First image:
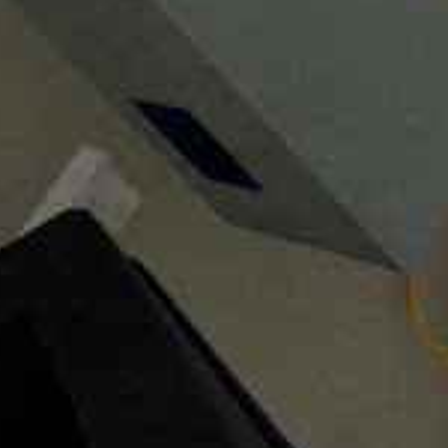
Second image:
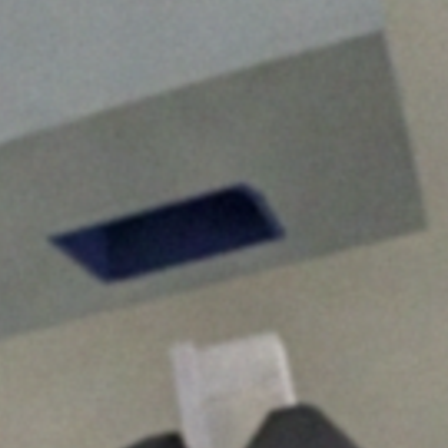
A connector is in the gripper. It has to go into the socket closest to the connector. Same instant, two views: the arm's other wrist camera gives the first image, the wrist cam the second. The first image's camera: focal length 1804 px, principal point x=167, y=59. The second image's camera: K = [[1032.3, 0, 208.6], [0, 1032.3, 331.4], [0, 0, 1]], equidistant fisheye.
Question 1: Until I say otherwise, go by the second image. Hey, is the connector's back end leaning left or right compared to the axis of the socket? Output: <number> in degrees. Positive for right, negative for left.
0
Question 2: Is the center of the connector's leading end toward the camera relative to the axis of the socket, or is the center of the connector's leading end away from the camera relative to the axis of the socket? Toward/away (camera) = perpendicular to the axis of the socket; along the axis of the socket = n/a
Away
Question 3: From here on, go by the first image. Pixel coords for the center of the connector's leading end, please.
x=115, y=169
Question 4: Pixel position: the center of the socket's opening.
x=197, y=145
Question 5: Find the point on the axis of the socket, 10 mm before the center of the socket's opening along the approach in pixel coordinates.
x=141, y=224
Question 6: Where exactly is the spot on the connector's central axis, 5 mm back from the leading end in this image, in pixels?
x=88, y=207
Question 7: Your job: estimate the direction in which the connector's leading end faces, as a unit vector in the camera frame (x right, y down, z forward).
[0.54, -0.78, 0.32]
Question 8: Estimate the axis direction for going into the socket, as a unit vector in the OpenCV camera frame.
[0.56, -0.77, 0.31]
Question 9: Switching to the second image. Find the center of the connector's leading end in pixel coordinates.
x=226, y=341
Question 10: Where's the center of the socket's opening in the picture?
x=172, y=237
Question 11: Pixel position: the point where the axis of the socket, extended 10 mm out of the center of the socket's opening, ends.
x=197, y=381
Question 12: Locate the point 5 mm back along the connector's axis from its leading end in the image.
x=238, y=406
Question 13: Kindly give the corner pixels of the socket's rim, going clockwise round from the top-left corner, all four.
x=56, y=238, x=245, y=184, x=279, y=237, x=110, y=282
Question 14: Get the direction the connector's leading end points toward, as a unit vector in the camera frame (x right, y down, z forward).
[-0.17, -0.93, 0.32]
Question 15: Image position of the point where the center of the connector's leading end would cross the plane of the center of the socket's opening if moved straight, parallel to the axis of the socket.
x=215, y=281
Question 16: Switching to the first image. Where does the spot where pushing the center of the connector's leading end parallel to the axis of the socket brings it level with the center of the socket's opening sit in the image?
x=141, y=133
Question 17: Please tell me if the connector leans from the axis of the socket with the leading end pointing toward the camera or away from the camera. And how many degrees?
Away, 1°
